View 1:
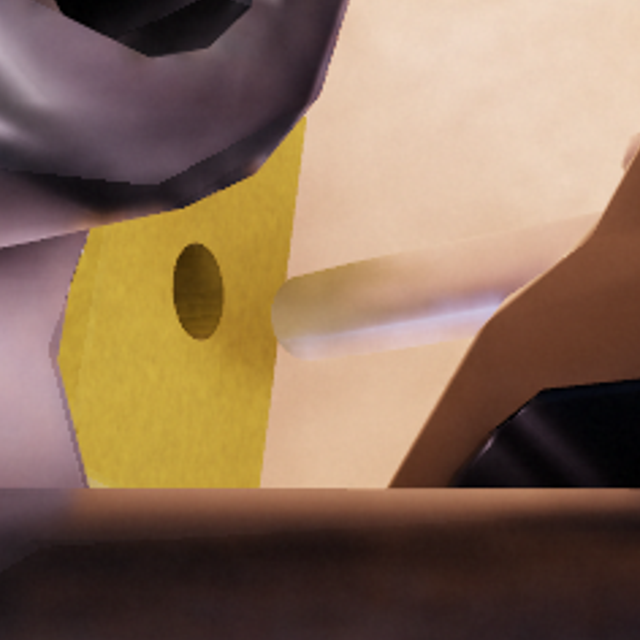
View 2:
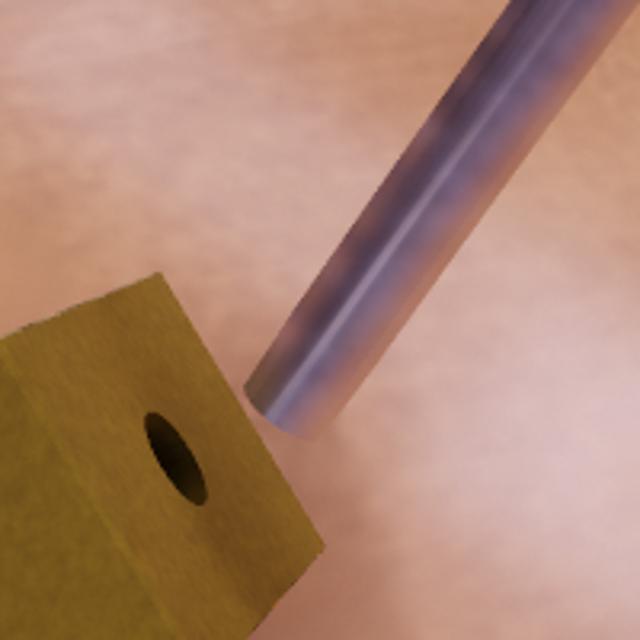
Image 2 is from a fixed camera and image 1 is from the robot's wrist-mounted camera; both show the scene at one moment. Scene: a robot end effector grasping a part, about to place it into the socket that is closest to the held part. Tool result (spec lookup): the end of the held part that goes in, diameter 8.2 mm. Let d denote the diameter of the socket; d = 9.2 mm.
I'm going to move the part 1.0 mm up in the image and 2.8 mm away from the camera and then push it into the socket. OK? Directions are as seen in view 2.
No. Swing the part's back end 23 deg down in the image and 6 deg away from the camera, pivoting on its leading end. Then make that move, and guide it straight in.
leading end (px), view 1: (304, 317)
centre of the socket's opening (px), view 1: (198, 291)
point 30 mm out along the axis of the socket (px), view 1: (496, 270)
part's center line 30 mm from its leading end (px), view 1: (534, 276)
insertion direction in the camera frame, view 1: [-0.88, 0.13, 0.45]
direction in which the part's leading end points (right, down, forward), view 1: [-0.61, 0.23, 0.76]
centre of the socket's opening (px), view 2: (176, 458)
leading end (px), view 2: (282, 411)
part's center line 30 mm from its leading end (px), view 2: (487, 123)
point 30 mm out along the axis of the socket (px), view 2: (474, 287)
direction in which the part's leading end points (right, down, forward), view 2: [-0.58, 0.75, 0.30]
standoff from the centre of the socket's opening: 11.1 mm
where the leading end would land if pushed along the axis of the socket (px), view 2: (172, 474)
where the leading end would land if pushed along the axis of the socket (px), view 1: (199, 324)
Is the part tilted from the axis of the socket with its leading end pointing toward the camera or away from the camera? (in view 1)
away
